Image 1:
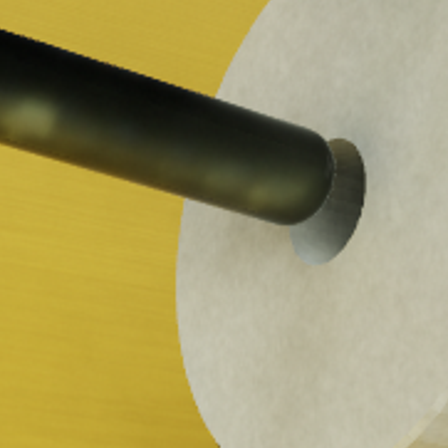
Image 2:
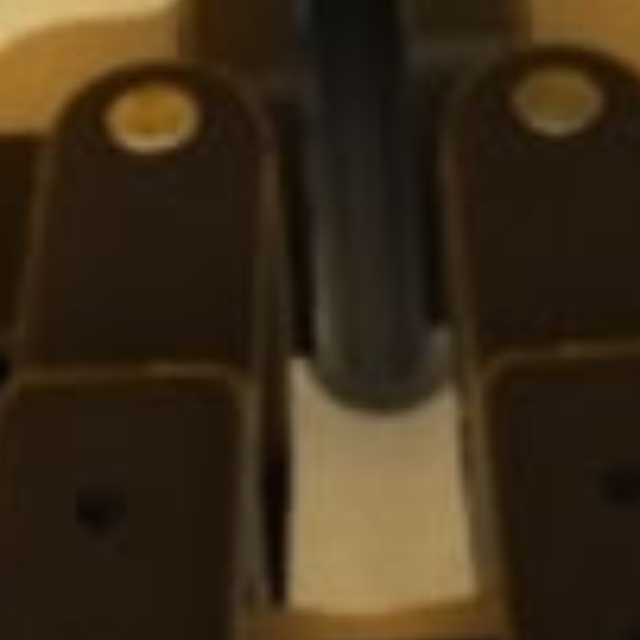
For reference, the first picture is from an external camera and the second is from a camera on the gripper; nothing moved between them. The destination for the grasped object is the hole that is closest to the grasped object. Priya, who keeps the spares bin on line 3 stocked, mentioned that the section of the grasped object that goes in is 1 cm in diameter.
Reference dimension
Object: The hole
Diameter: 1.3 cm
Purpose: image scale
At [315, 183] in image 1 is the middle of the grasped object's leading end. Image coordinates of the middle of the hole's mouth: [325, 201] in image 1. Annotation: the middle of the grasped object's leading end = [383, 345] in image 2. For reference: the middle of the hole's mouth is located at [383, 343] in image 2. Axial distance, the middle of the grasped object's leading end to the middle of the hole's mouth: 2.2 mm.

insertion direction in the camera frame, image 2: [0.02, 0.76, 0.65]
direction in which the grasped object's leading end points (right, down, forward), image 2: [0.04, 0.71, 0.70]
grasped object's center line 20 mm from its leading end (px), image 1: [148, 132]
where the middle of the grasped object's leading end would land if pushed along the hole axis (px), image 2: [383, 361]

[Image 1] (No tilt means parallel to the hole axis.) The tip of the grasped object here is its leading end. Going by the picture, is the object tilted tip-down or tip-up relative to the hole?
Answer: tip-down

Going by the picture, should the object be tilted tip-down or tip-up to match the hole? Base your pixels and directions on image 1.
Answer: tip-up
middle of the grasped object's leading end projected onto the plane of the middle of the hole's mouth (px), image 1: [333, 188]

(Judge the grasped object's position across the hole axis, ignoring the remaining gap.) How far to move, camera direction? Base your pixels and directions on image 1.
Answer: 0.7 mm away from the camera.

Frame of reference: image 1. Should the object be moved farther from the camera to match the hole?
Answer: Yes
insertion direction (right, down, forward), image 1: [0.91, 0.16, 0.38]
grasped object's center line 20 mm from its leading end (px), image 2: [373, 202]
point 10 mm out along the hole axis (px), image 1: [241, 181]
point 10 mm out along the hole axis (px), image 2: [380, 267]

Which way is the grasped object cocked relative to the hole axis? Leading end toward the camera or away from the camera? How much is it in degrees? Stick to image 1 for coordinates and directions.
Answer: 2.8° away

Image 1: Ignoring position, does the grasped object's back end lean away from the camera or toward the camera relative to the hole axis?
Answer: toward

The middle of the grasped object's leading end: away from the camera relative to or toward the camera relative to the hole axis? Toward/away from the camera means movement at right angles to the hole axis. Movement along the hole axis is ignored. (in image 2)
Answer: toward

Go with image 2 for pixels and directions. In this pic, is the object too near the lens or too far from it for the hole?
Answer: Too near
